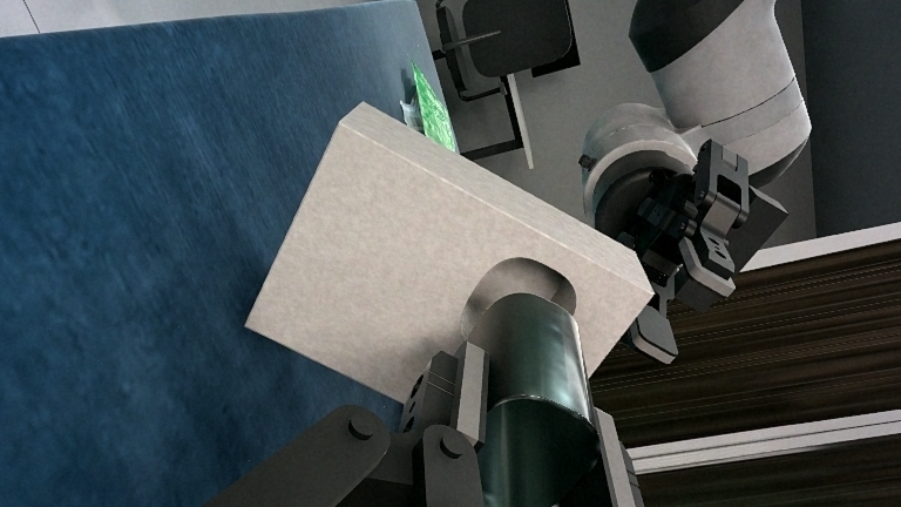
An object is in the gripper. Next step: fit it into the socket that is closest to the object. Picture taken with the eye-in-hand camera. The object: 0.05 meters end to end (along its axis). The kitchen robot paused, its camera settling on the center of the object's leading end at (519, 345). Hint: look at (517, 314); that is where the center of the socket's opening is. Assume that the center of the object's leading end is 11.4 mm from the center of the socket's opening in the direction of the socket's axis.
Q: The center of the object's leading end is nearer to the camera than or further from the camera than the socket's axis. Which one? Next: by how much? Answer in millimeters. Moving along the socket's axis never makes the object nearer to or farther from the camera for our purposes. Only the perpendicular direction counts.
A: 4.7 mm further
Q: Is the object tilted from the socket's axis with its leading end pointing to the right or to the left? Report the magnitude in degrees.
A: 1° right
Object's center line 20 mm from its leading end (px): (520, 384)
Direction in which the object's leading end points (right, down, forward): [0.09, -0.42, 0.90]
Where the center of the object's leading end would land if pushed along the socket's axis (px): (518, 326)
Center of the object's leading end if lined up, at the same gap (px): (517, 332)
